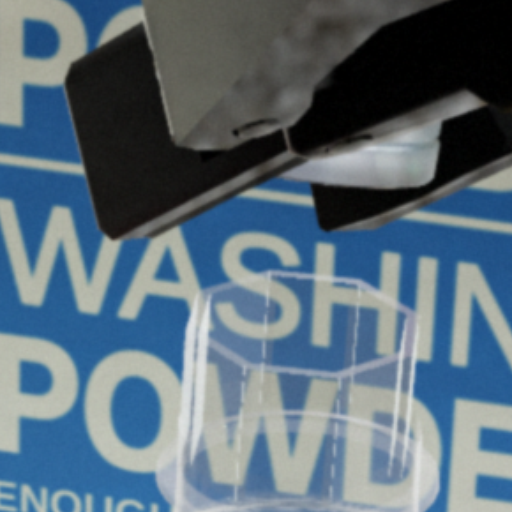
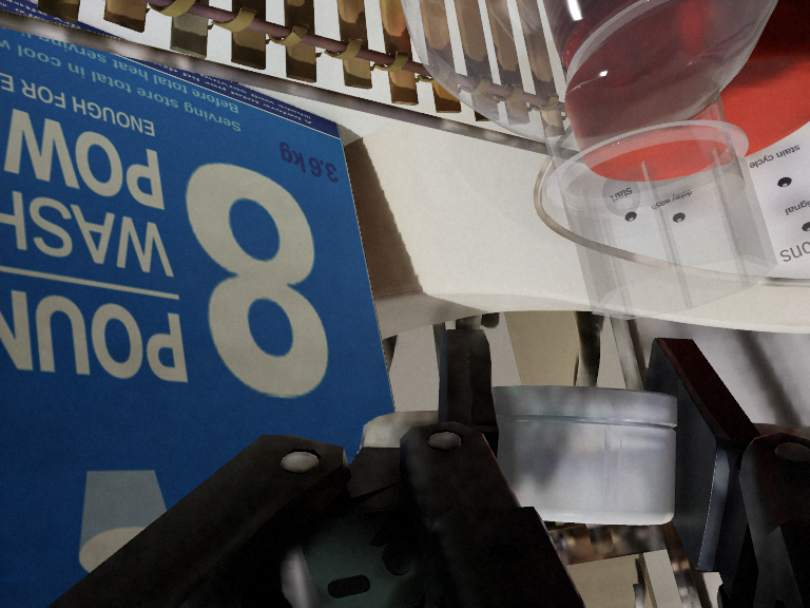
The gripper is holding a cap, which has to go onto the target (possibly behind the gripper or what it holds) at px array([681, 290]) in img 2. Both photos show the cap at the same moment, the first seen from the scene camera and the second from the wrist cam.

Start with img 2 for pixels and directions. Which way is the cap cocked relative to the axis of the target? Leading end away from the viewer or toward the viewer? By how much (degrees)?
4° toward
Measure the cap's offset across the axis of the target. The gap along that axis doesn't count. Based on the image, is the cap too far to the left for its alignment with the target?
Yes
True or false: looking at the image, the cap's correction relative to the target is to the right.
True
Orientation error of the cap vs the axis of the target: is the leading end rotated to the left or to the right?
Right
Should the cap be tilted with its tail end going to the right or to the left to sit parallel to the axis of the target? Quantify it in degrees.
15° right
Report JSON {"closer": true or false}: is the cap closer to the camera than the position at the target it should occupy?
{"closer": false}
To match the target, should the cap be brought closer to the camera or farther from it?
Closer
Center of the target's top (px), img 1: (304, 322)
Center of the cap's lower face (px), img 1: (295, 159)
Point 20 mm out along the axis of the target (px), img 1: (316, 155)
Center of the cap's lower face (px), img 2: (577, 394)
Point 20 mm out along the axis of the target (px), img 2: (719, 425)
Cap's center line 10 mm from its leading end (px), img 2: (575, 457)
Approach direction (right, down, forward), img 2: [-0.17, -0.94, 0.29]
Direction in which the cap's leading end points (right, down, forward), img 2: [0.05, -0.99, 0.16]
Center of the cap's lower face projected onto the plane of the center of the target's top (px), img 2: (564, 341)
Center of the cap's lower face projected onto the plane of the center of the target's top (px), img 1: (290, 228)
